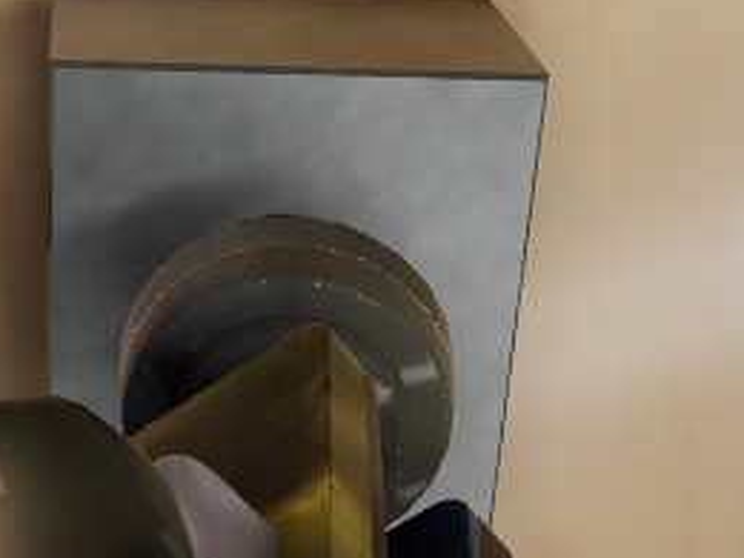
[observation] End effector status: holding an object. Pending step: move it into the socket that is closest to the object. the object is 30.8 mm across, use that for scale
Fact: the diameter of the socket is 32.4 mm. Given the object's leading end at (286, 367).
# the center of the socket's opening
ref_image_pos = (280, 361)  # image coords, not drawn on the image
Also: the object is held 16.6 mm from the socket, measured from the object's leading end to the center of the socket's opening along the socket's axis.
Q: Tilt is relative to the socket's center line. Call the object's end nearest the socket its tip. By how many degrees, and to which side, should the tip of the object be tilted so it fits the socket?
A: 6° to the left
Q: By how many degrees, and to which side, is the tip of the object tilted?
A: 6° to the right
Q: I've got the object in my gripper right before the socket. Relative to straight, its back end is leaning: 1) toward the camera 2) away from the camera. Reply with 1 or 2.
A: 2
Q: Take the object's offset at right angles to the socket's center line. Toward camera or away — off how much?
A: 8 mm toward the camera.
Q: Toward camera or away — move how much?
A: 8 mm away from the camera.
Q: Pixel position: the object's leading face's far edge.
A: (317, 503)
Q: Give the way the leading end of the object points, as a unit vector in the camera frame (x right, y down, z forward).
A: [0.03, -0.47, 0.88]
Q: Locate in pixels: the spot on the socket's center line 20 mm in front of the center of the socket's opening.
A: (301, 455)
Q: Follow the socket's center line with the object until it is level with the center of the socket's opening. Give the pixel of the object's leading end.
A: (270, 294)
